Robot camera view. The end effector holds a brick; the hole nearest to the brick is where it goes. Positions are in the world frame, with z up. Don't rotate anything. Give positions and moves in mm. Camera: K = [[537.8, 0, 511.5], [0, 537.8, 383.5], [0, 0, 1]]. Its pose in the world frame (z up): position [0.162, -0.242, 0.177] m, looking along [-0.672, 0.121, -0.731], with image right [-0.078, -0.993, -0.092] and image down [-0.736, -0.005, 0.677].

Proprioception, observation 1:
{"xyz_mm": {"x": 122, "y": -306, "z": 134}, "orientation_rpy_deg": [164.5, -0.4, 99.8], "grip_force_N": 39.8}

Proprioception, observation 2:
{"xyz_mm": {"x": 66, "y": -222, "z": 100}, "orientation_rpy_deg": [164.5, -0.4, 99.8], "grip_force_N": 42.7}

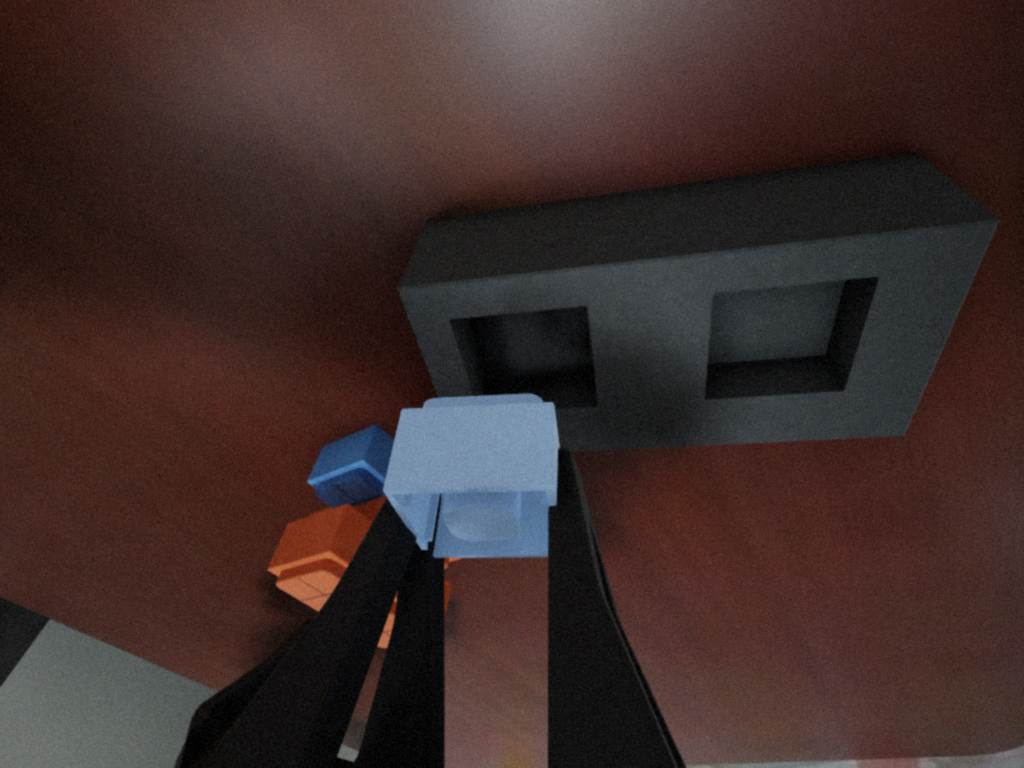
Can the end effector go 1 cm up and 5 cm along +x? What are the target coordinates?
{"x": 116, "y": -222, "z": 110}
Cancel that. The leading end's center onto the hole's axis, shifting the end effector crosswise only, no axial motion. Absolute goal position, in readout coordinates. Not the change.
{"x": 65, "y": -229, "z": 100}
